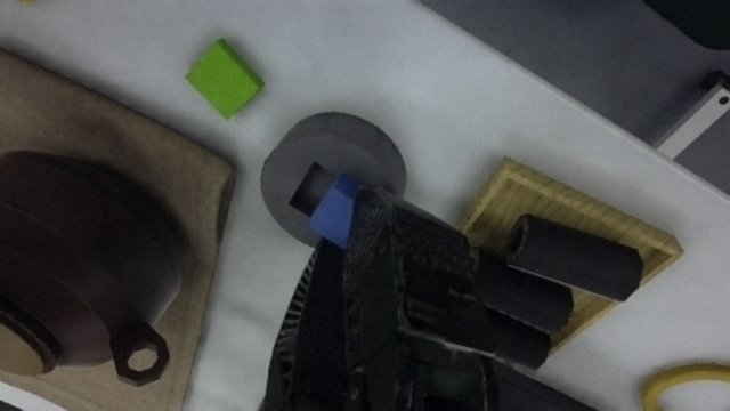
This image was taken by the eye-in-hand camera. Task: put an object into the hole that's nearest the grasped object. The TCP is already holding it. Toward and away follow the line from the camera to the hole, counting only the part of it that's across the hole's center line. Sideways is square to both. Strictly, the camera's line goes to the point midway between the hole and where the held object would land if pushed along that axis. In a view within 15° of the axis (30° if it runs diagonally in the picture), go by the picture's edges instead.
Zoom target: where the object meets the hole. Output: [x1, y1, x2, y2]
[240, 110, 460, 330]
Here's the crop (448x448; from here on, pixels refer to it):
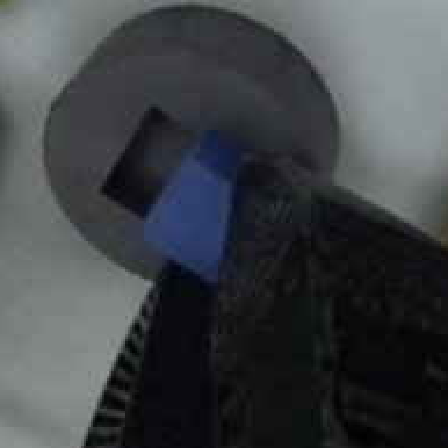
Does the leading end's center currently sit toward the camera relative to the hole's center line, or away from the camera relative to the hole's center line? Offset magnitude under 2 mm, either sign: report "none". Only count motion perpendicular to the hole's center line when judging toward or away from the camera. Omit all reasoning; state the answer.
Toward
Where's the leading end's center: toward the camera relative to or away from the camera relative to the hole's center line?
Toward
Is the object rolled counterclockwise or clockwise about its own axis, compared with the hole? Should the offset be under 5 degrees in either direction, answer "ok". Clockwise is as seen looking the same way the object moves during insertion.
ok
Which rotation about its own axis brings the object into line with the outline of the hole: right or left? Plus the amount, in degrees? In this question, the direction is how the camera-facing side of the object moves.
Left, 0.8 degrees
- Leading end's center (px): x=230, y=197
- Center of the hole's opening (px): x=179, y=184
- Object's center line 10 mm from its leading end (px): x=218, y=226
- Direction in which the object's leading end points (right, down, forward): [0.20, -0.57, 0.80]
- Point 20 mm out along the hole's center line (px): x=149, y=244
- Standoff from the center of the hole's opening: 3.2 mm
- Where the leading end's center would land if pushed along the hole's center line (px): x=234, y=188
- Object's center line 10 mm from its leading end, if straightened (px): x=218, y=227
